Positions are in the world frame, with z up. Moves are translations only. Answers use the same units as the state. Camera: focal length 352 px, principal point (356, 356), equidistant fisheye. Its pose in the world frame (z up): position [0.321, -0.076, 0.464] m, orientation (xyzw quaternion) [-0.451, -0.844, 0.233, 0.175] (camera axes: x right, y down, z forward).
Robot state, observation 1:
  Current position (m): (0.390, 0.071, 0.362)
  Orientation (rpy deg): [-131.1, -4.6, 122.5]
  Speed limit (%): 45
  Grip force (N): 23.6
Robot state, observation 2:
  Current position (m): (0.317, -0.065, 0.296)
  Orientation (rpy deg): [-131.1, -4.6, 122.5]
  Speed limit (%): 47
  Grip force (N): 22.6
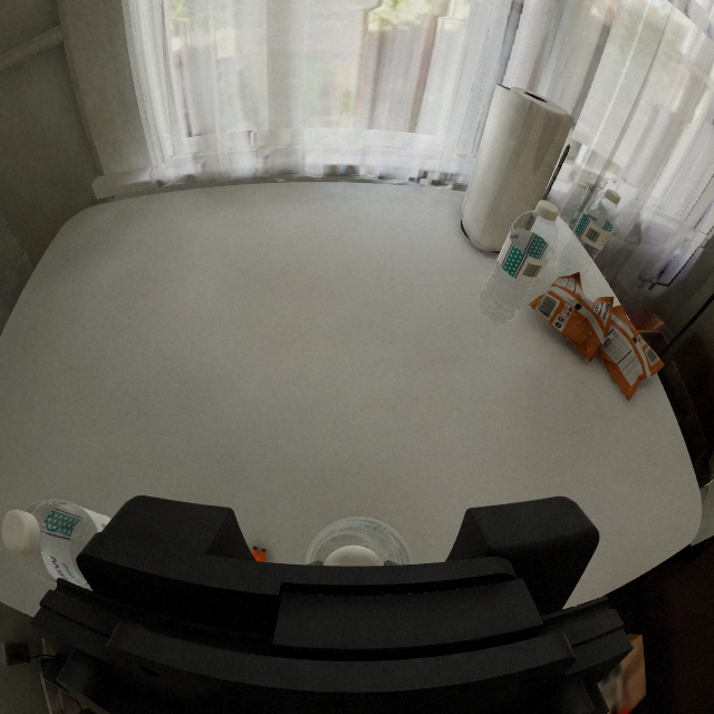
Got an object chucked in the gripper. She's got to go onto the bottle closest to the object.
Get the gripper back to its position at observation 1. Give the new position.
(0.390, 0.071, 0.362)

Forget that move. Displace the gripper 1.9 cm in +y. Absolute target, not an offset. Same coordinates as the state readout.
(0.317, -0.046, 0.296)

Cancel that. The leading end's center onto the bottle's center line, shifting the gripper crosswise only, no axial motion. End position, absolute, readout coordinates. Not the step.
(0.311, -0.061, 0.296)
